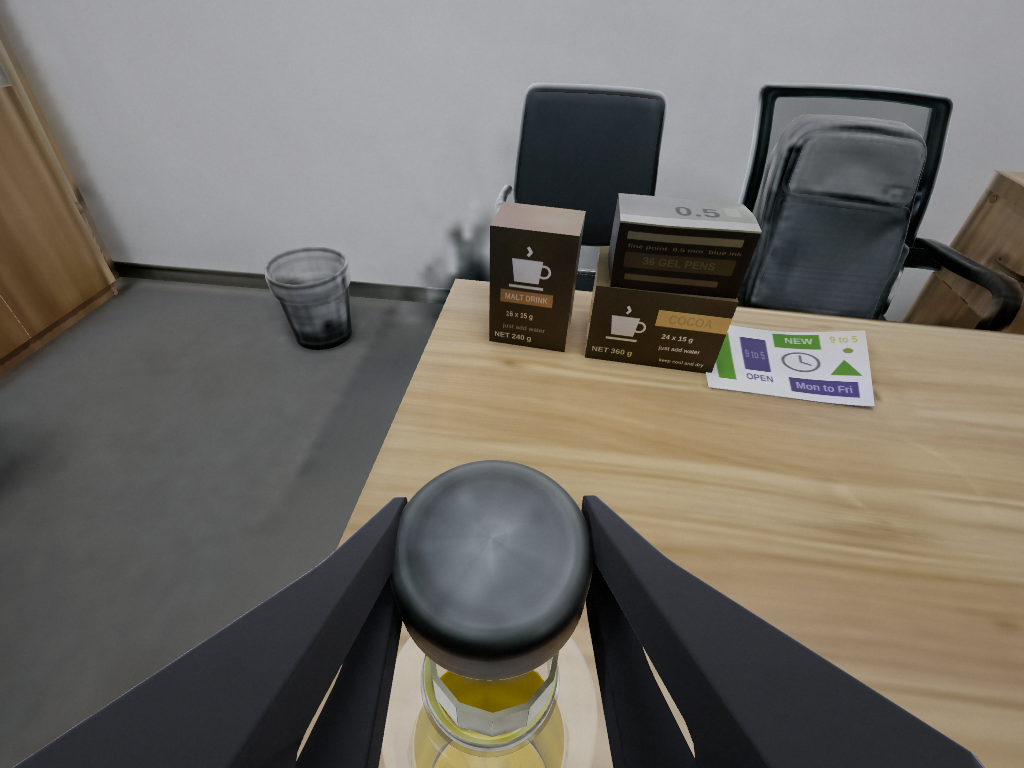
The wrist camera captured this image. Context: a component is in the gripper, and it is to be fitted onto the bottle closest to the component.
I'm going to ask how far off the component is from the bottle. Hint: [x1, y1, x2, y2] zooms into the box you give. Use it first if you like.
[270, 418, 620, 768]
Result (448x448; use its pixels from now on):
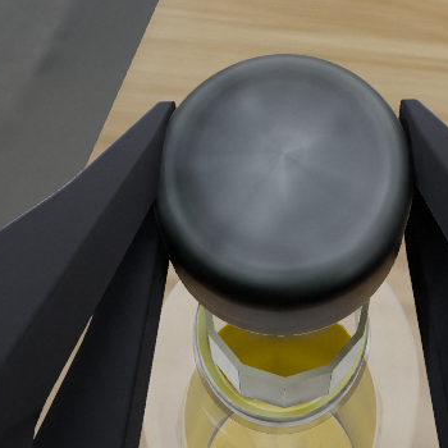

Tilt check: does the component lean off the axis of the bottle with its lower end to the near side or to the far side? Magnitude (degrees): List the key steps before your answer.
Lower end at (284, 201)
10 mm back along its center line: (283, 176)
If it were straight, that would be at (285, 171)
The difference has a component of 5.6 px to the near side
At about 5.54 px/mm, that's 5.6 / 5.54 = 1.0 mm
Its back end leans asin(1.0 / 10) = 6° that way, so its lower end points to the far side
Final answer: far side, 6°

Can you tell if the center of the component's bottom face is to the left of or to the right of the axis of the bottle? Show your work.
Lower end at (284, 201), bottle at (287, 287)
Gap along the axis ≈ 35.6 mm
Pushed straight on, it lands at (282, 287)
Its miss has a component of 4.2 px left
Scale that way ≈ 4.74 px/mm
Offset = 4.2 / 4.74 = 0.9 mm
Final answer: left
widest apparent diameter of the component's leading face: 243 px
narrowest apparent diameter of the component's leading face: 237 px
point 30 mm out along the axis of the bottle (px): (289, 217)
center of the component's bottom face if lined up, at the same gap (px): (289, 201)
